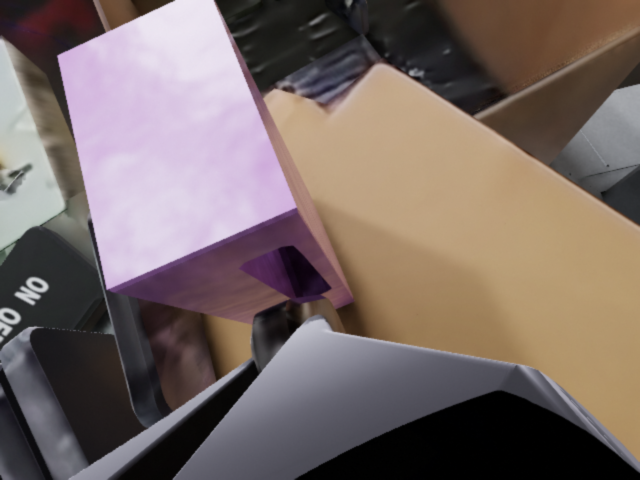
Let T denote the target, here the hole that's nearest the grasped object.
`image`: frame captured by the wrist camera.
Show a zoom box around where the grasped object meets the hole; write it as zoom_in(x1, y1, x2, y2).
zoom_in(130, 120, 370, 360)
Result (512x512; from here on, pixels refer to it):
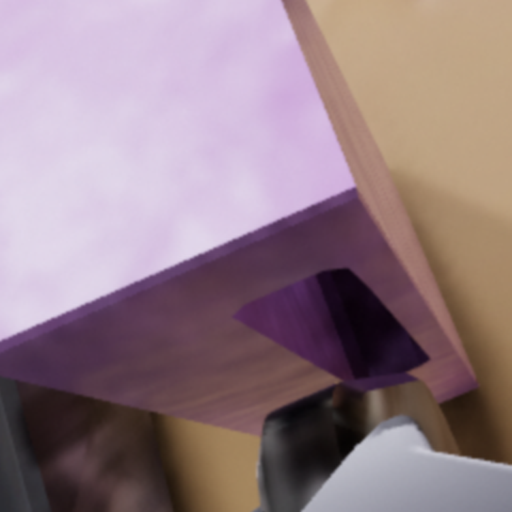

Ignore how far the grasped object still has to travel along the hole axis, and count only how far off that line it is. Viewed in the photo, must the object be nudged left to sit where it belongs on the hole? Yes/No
No

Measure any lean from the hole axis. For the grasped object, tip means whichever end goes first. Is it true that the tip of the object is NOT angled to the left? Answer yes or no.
no

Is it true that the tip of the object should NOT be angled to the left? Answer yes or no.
yes

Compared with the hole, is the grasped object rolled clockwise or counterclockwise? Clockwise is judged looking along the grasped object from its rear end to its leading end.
Counterclockwise

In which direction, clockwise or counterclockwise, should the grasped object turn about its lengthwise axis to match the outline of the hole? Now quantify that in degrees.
3.7° clockwise

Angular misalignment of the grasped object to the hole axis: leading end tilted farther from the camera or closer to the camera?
Closer

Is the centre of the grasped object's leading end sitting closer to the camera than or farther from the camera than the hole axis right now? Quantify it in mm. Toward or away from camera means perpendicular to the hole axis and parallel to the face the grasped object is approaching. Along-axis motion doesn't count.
1.6 mm closer
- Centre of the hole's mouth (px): (355, 343)
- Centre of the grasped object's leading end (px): (349, 387)
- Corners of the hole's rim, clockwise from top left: (224, 312), (347, 259), (432, 360), (359, 391)
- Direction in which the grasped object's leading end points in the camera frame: [-0.39, -0.91, 0.16]
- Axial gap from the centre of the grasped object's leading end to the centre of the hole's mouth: 5.6 mm
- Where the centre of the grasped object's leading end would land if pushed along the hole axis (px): (334, 347)
